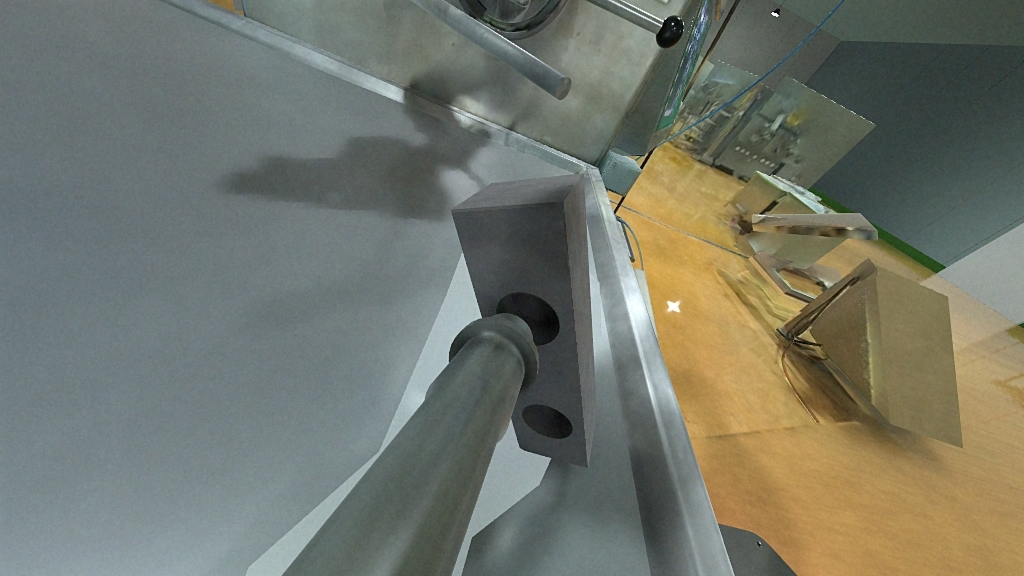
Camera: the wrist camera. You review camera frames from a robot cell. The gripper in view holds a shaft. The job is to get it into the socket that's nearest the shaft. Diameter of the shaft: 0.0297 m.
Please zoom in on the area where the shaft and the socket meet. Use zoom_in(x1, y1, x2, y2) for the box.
zoom_in(190, 46, 720, 576)
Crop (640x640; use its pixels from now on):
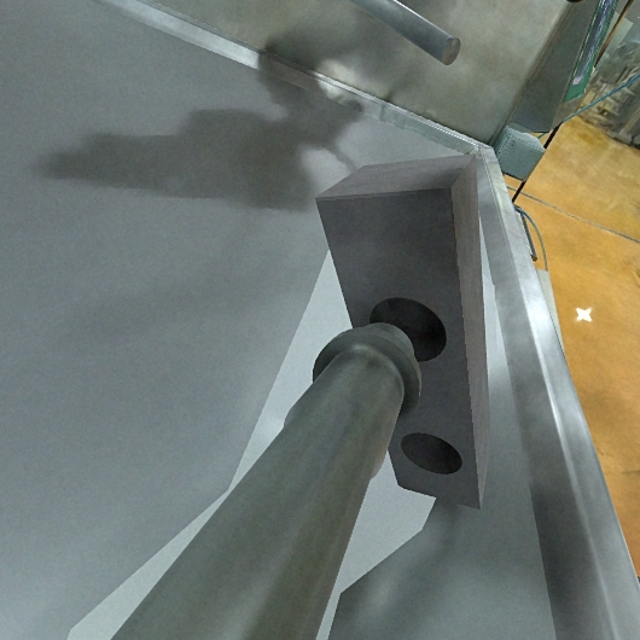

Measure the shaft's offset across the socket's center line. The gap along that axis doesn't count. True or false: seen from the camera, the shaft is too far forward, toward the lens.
True

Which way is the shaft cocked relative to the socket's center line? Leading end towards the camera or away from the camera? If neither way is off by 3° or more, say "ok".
away

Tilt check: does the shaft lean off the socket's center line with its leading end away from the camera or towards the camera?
away

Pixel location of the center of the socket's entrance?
[406, 331]

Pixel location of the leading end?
[382, 352]

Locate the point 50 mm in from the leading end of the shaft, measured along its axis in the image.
[328, 450]

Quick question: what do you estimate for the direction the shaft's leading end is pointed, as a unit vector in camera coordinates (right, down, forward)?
[0.20, -0.23, 0.95]

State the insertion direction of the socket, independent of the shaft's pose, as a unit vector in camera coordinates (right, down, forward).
[0.36, -0.53, 0.77]

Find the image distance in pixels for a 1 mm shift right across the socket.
2.6

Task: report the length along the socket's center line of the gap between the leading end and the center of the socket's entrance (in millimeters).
20.3 mm

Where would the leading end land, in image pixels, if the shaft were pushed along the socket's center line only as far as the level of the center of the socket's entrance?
[402, 316]

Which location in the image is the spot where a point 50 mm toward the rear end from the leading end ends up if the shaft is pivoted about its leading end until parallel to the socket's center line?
[300, 500]

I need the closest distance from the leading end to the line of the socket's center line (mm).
7.1 mm
